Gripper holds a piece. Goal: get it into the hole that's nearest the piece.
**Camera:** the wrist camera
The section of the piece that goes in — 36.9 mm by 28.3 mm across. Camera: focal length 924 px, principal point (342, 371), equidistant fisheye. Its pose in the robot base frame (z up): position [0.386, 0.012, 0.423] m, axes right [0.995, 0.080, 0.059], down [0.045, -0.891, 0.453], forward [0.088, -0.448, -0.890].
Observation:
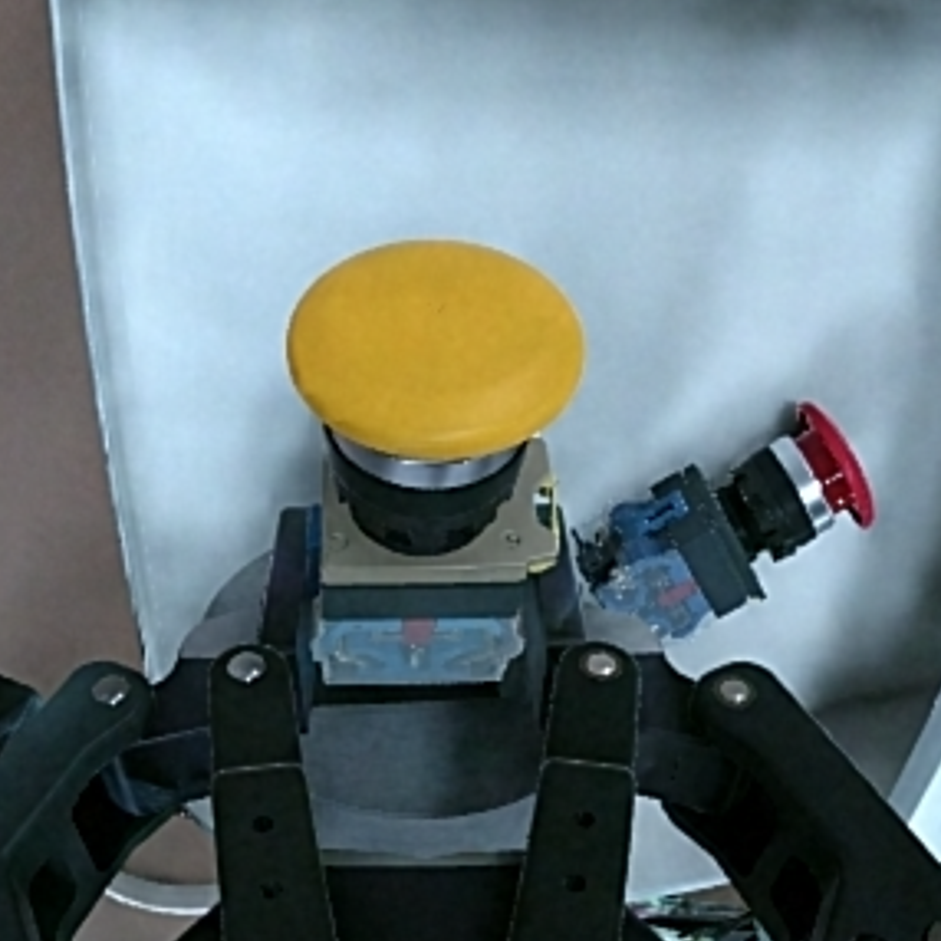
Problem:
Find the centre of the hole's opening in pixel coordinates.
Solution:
(410, 642)
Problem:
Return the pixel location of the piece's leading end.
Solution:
(410, 624)
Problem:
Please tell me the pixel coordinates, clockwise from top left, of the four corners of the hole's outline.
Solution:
(304, 593), (496, 586), (528, 694), (308, 706)
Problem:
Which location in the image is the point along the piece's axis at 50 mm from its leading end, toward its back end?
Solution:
(423, 459)
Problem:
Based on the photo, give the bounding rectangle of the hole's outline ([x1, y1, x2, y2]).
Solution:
[304, 586, 528, 706]
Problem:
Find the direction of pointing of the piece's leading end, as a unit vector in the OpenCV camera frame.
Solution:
[0.02, 0.71, 0.71]
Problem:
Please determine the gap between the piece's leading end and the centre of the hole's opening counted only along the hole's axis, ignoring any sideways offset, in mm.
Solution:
4.6 mm
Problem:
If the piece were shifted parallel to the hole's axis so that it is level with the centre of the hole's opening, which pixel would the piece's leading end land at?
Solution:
(408, 641)
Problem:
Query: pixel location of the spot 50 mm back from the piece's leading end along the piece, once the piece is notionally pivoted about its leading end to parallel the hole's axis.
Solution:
(425, 395)
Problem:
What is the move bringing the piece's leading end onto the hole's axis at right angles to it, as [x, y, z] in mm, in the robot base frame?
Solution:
[0.3, 0.0, 0.4]
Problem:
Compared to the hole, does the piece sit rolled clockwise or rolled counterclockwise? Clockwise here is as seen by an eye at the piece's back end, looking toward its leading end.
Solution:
clockwise
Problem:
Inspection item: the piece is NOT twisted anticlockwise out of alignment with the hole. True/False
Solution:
True
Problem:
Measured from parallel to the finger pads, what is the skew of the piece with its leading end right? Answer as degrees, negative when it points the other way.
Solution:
-2
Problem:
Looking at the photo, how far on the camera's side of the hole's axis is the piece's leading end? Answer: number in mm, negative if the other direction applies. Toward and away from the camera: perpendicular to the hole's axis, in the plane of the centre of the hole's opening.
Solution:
-0.4
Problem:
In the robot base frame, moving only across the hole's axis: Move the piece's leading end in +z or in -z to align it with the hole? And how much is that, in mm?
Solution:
+z, 0.4 mm
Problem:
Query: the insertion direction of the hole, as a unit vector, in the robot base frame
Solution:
[0.07, -1.00, 0.00]
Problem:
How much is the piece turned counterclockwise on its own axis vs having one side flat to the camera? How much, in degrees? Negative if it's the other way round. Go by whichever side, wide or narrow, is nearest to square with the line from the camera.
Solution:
6
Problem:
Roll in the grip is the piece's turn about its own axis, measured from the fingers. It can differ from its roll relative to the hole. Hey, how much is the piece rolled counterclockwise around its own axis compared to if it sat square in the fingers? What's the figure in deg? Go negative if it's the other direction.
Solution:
2
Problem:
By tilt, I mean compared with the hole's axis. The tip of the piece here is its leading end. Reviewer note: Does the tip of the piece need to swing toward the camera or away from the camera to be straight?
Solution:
The tip needs to swing 18° toward the camera.
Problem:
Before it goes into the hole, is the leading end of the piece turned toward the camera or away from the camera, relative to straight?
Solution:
away
